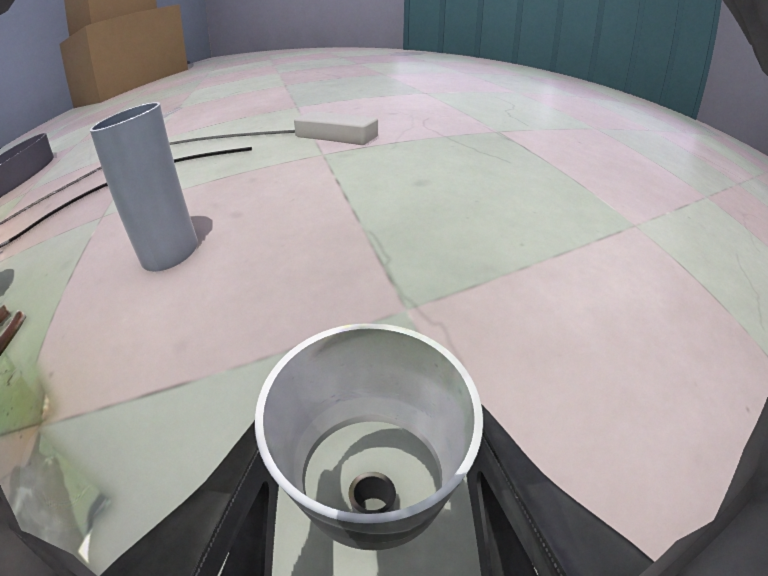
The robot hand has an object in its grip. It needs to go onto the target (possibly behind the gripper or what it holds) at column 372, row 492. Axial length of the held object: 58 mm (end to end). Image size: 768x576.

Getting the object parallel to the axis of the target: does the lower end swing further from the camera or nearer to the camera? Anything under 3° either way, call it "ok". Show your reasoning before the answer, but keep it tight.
If it were straight, the object would be seen about 17° from end-on
It's seen about 17° from end-on
Its top leans 17 - 17 = 0°
Answer: ok

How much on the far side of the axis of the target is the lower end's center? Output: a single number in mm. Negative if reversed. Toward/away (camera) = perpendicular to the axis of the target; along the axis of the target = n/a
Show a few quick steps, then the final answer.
Lower end at [372, 480], target at [372, 492]
Gap along the axis ≈ 6.0 mm
Pushed straight on, it lands at [372, 484]
Its miss has a component of 7.7 px further from the camera
Scale that way ≈ 2.41 px/mm
Offset = 7.7 / 2.41 = 3.2 mm
Answer: 3.2

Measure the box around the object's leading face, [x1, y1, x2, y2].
[300, 417, 445, 550]

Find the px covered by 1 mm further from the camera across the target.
2.4

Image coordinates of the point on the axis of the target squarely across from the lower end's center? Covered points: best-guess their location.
[371, 488]
